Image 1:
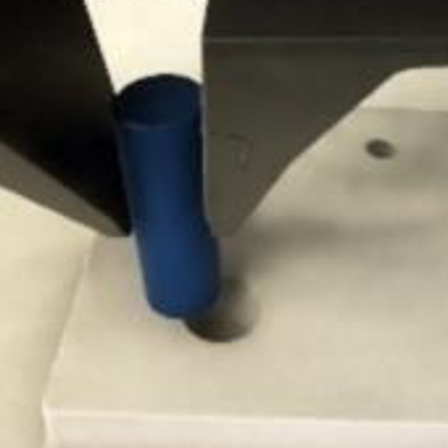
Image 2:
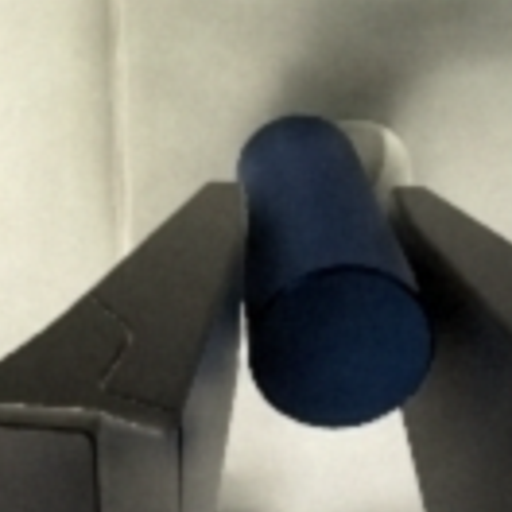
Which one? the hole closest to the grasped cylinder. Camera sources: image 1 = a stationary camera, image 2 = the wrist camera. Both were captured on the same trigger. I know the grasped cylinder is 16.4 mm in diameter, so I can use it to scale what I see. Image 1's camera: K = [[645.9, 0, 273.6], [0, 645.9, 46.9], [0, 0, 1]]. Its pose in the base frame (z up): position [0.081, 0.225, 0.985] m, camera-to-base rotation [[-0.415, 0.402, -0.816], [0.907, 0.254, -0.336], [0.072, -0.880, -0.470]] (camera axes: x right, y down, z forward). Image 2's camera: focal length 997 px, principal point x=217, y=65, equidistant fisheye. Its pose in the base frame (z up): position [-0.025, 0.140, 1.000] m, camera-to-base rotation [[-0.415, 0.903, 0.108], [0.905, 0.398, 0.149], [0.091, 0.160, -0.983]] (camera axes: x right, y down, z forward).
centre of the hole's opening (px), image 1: x=221, y=307
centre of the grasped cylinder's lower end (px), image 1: x=184, y=286
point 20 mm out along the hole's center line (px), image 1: x=224, y=237
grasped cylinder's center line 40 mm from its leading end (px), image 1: x=164, y=139
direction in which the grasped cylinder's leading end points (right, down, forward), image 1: [0.02, 0.85, 0.52]
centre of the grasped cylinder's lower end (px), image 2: x=297, y=173
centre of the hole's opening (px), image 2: x=351, y=180
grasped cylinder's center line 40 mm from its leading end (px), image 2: x=331, y=307
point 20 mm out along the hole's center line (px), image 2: x=388, y=226
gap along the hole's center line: 3.2 mm
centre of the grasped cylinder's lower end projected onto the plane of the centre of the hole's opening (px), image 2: x=293, y=167
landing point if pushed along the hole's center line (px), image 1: x=184, y=297
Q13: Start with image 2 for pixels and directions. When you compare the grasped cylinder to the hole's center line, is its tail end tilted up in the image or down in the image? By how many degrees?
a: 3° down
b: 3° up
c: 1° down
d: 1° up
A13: a
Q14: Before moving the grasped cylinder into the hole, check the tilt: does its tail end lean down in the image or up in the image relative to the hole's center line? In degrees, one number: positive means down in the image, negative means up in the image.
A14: 3
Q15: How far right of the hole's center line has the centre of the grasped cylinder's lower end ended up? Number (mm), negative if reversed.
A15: -8.1
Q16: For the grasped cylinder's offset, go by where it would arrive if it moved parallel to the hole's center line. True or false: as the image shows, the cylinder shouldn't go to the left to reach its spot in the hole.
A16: True
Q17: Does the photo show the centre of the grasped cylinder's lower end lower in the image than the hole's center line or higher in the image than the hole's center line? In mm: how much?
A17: higher, 2.1 mm
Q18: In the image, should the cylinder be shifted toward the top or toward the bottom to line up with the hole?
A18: Toward the bottom
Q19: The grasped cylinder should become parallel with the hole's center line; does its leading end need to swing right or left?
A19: left
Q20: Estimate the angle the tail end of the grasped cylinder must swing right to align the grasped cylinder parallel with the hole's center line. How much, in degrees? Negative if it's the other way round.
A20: 5
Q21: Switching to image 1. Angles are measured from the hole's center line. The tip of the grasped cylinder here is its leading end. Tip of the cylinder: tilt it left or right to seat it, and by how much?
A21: Left by 5°
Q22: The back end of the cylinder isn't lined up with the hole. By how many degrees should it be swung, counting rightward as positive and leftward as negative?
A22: +5°
